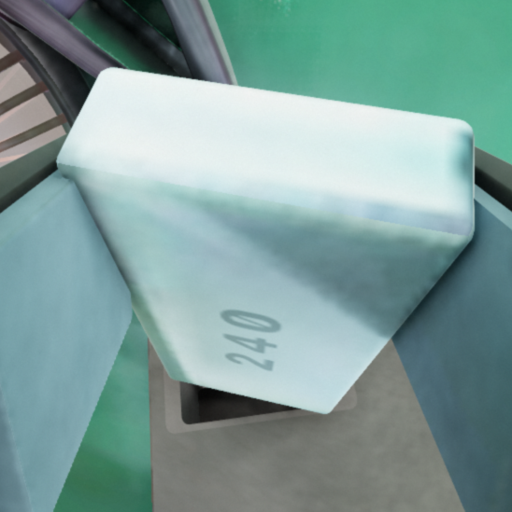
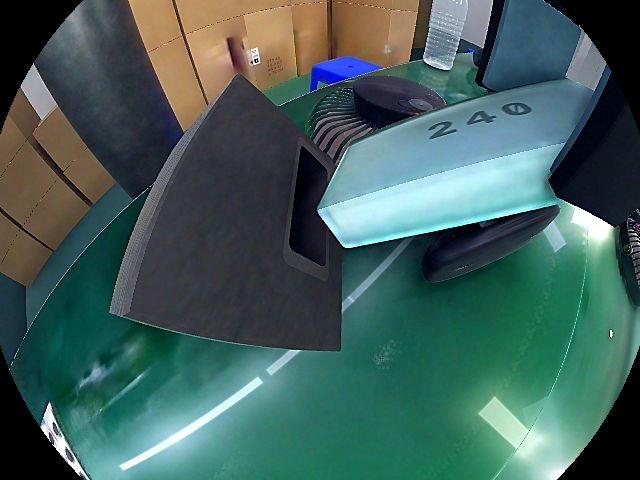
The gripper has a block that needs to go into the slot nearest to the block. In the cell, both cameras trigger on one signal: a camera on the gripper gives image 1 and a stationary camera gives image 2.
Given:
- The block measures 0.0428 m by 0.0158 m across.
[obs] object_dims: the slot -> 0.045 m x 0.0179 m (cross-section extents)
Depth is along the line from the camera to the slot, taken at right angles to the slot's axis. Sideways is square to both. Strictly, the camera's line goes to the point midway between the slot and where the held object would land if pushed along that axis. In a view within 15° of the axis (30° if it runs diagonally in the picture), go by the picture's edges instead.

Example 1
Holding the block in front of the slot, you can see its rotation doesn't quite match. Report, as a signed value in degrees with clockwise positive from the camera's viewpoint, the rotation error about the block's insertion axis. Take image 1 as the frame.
+19 degrees

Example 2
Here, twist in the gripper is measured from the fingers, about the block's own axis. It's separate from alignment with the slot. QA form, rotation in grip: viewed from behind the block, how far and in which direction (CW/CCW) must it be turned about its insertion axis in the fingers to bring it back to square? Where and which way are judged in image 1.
11° CCW

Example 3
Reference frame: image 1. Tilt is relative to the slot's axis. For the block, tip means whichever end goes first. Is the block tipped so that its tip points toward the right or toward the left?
Its tip points toward the left.

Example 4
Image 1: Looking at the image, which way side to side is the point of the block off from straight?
Left

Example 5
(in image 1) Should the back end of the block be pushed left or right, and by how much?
Left, 5°
